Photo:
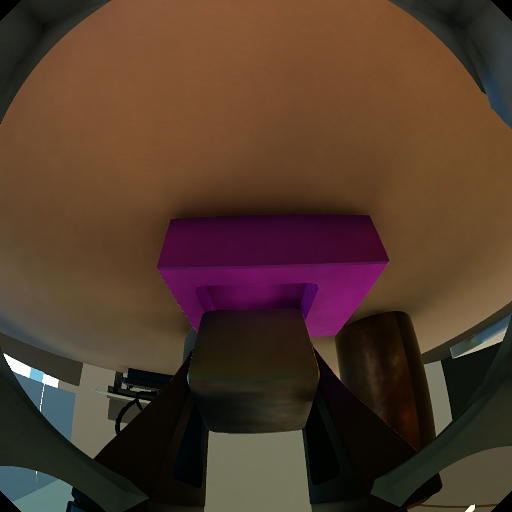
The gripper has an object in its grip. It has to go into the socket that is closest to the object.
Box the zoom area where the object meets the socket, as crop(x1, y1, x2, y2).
crop(140, 250, 360, 470)
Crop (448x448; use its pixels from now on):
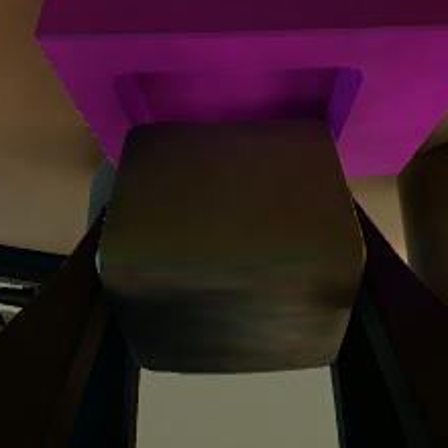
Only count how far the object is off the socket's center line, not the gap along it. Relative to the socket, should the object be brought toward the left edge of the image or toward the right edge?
It should be brought toward the right edge.
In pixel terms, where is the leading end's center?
(230, 188)
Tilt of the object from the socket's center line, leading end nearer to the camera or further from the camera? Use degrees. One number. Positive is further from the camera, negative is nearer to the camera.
27
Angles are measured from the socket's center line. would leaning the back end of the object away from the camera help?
yes
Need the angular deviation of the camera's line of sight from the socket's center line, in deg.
65
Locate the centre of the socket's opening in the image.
(238, 126)
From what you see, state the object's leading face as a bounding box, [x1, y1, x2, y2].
[128, 113, 327, 243]
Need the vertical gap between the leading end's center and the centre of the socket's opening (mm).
10.5
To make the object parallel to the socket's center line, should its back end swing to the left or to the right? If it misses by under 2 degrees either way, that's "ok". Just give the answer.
ok
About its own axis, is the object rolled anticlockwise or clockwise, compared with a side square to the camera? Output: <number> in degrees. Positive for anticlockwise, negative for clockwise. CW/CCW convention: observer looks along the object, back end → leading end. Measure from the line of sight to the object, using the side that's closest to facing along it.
1
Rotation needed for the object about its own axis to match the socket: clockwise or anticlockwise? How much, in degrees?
0 degrees
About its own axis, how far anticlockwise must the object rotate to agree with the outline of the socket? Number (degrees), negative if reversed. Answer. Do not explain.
0
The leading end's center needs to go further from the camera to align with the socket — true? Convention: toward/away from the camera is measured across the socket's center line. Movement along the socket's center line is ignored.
No
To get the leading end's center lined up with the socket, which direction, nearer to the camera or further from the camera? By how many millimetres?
9.1 mm nearer
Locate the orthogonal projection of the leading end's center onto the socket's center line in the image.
(240, 174)
